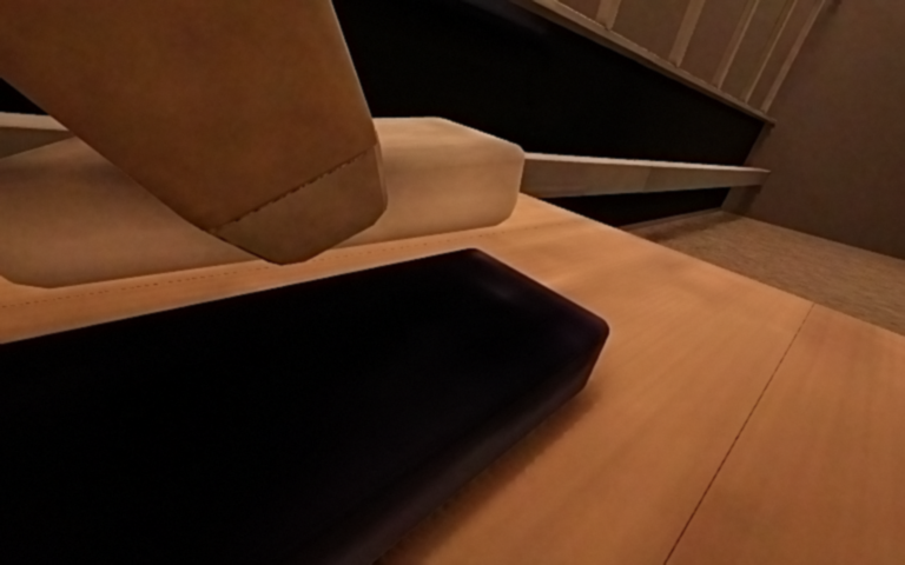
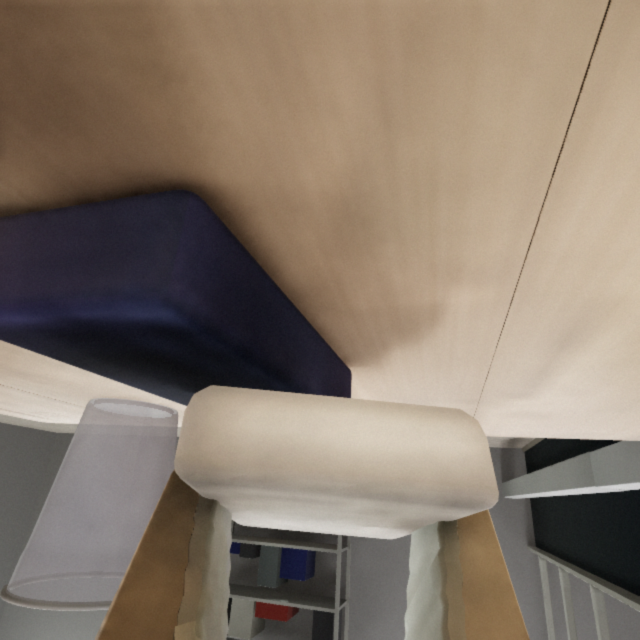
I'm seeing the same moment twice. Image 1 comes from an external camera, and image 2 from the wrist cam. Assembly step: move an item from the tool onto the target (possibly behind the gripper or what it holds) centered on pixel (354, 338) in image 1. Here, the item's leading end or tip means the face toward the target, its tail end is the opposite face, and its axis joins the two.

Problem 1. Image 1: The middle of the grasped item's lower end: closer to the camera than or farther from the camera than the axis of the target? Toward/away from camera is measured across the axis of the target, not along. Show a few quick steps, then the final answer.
Image 1: leading end at (313, 212), target at (354, 338)
Image 2: leading end at (325, 446), target at (214, 391)
Let g be the gap along the axis, d the offset away from image 1's camera, and s the offset to the right in image 1
s ≈ -8.9 mm
In image 1 it looks 34.7 mm out along the axis: 0.79 g + 0.62 d + 0.05 s = 34.7
In image 2 it looks 34.9 mm across the axis (right is positive): 0.99 d + 0.17 s = 34.9
Solving: g = 15.6 mm, d = 36.8 mm
So: Farther

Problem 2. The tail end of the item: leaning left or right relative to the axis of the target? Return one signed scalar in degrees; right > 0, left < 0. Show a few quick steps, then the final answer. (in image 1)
Leading end at (313, 212)
10 mm back along its center line: (305, 176)
If it were straight, that would be at (311, 176)
The difference has a component of 6.0 px left
At about 4.15 px/mm, that's 6.0 / 4.15 = 1.4 mm
Its tail end leans asin(1.4 / 10) = 8° that way, so its leading end points right
So: -8

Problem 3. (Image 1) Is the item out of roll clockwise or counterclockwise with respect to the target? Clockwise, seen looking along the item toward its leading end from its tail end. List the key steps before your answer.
Across its leading end, its midline runs from (110, 233) to (463, 197)
Matched to the target, that would run from (93, 261) to (439, 184)
So it's rolled about 20° clockwise
So: Clockwise

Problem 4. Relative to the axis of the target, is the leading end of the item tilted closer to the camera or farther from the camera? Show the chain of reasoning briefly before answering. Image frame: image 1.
Leading end at (313, 212)
10 mm back along its center line: (305, 176)
If it were straight, that would be at (311, 176)
The difference has a component of 0.3 px closer to the camera
At about 0.88 px/mm, that's 0.3 / 0.88 = 0.3 mm
Its tail end leans asin(0.3 / 10) = 2° that way, so its leading end points farther from the camera
So: Farther

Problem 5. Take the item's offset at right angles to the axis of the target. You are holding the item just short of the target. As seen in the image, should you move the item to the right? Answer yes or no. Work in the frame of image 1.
Yes

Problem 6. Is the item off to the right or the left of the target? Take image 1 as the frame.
It's off to the left.

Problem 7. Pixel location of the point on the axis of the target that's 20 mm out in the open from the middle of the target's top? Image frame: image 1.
(356, 254)

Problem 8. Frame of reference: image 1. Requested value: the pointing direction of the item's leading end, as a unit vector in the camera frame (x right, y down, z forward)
[-0.02, 0.85, 0.53]

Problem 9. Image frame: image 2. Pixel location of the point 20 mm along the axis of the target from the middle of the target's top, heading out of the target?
(203, 454)

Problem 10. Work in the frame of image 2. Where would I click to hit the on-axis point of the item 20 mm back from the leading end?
(320, 518)

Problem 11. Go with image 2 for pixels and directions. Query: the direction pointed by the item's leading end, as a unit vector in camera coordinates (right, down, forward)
[0.08, -0.85, 0.52]

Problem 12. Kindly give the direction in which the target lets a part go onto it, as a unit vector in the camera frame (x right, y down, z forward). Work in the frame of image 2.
[0.06, -0.92, 0.39]

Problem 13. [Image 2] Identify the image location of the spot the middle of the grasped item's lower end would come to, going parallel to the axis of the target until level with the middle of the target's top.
(328, 394)

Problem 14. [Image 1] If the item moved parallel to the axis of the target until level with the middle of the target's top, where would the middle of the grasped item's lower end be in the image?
(315, 263)
